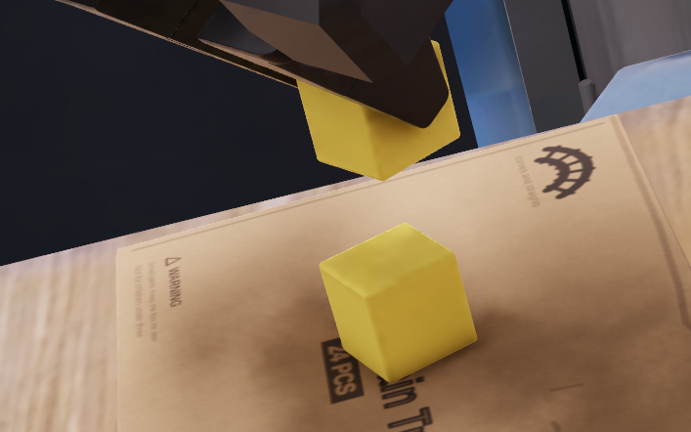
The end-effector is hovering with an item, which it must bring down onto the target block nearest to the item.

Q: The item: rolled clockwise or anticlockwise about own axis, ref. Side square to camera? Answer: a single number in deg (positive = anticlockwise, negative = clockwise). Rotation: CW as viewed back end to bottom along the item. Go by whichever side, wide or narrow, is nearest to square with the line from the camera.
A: 34
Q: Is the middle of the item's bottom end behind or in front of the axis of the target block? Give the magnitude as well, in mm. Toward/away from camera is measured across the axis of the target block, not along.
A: behind, 6 mm
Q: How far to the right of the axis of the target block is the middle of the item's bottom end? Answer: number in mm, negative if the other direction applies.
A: 8
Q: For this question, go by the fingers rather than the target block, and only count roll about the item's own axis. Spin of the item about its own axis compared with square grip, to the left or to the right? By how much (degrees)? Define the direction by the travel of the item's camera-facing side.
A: right, 1°
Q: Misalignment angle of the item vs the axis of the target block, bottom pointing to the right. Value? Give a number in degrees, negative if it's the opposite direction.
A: -1
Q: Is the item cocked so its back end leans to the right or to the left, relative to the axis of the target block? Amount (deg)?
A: right, 1°
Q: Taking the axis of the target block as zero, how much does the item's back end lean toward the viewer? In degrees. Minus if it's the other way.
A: 0
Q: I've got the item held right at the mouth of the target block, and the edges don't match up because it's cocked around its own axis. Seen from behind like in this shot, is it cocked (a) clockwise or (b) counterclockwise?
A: b
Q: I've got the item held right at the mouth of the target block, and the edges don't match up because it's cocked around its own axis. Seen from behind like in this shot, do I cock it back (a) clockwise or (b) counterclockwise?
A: a
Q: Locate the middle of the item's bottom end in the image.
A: x=389, y=149
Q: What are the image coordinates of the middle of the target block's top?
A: x=385, y=257
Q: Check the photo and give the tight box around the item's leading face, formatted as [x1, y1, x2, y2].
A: [316, 117, 462, 183]
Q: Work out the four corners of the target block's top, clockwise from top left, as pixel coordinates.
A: x=316, y=262, x=405, y=220, x=456, y=251, x=364, y=295
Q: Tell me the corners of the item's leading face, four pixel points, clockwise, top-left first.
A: x=316, y=162, x=395, y=117, x=462, y=137, x=383, y=183
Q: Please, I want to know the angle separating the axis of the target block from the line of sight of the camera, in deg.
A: 63°
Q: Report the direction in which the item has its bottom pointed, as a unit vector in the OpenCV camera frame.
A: [0.23, 0.87, 0.44]
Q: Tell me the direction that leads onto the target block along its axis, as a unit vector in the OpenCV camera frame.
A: [0.24, 0.87, 0.43]
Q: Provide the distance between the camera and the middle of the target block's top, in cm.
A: 60.6 cm
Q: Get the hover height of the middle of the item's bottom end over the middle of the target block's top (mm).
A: 24 mm
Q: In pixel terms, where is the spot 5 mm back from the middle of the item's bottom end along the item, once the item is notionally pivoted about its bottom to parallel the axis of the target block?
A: x=384, y=131
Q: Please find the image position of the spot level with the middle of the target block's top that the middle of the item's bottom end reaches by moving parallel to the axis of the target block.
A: x=413, y=238
